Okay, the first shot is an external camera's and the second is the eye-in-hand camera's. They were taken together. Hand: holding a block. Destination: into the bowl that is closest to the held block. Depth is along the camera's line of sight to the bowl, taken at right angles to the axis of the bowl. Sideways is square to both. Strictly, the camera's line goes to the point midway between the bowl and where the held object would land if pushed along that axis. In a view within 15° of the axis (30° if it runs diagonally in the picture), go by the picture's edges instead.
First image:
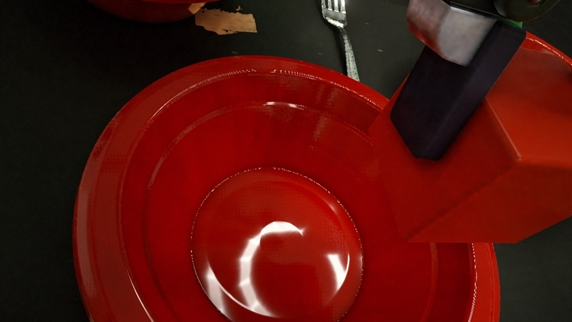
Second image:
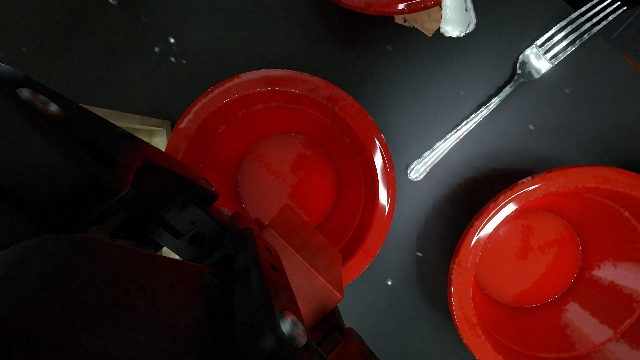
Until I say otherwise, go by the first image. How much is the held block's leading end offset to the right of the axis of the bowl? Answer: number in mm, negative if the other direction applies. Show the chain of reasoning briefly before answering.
Leading end at (437, 184), bowl at (315, 195)
Gap along the axis ≈ 31.0 mm
Pushed straight in, it lands at (392, 221)
Its miss has a component of 72.9 px to the right
Scale that way ≈ 2.43 px/mm
Offset = 72.9 / 2.43 = 30.0 mm
Final answer: 30.0
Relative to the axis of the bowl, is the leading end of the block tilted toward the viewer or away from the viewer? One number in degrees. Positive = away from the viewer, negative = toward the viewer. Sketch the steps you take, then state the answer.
If it were straight, the block would be seen about 51° from end-on
It's seen about 51° from end-on
Its rear end leans 51 - 51 = 0°
Final answer: 0
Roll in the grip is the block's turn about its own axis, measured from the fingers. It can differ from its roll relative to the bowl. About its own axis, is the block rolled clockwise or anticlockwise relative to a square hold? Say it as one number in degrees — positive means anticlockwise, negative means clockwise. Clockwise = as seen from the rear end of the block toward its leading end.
3
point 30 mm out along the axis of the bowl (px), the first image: (346, 154)
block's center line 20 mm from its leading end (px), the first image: (476, 152)
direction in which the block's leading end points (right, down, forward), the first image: [-0.30, 0.56, 0.77]
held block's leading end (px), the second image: (289, 253)
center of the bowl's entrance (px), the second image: (274, 194)
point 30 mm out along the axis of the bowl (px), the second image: (262, 202)
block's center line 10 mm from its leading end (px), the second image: (286, 260)
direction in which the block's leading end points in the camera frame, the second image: [0.06, -0.12, 0.99]
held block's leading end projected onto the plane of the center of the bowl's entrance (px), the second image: (297, 235)
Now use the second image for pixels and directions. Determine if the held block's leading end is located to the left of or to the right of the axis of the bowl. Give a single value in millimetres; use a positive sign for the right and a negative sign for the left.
16.5
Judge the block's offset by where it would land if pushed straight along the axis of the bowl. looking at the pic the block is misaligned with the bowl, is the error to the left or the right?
to the right
